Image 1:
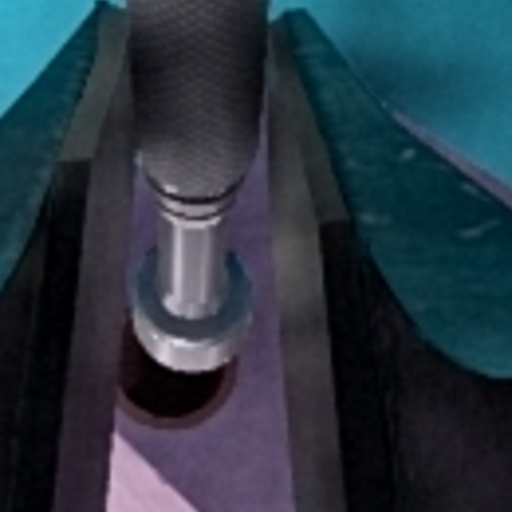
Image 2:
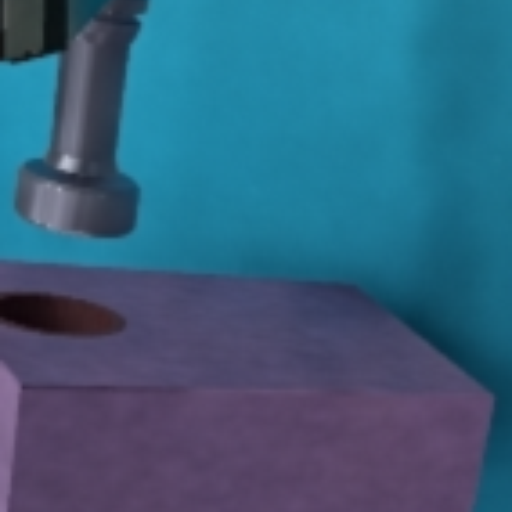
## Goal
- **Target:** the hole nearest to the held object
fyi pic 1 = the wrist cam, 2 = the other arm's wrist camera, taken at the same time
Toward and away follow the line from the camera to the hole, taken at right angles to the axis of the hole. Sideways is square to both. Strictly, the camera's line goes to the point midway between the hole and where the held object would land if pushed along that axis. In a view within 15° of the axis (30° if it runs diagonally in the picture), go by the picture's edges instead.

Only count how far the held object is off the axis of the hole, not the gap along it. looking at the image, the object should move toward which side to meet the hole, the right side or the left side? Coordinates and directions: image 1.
the left side
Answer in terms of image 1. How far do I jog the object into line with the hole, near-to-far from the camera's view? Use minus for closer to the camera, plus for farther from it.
+2.1 mm
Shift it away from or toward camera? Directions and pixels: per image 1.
Away
